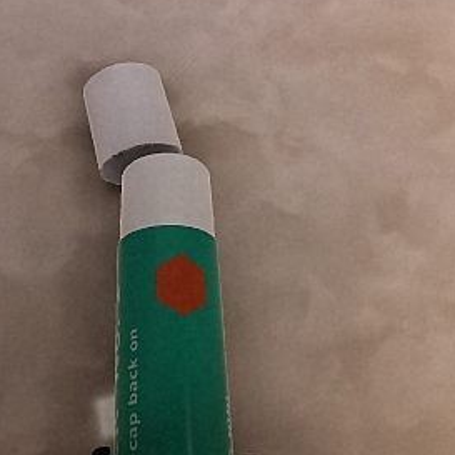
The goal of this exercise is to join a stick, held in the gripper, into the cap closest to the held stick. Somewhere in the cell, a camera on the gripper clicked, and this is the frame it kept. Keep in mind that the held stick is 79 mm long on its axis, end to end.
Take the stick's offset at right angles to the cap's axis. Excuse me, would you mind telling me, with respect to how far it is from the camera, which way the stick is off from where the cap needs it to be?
Too near the camera
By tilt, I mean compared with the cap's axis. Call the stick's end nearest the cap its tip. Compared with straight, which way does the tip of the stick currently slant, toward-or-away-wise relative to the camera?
Away from the camera
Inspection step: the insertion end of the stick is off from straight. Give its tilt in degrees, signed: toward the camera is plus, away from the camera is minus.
-8°
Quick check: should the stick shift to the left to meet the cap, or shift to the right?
It should shift to the left.
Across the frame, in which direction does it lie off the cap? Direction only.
right
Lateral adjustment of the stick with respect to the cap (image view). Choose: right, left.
Left
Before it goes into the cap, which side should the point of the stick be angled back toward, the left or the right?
It should be angled back toward the left.
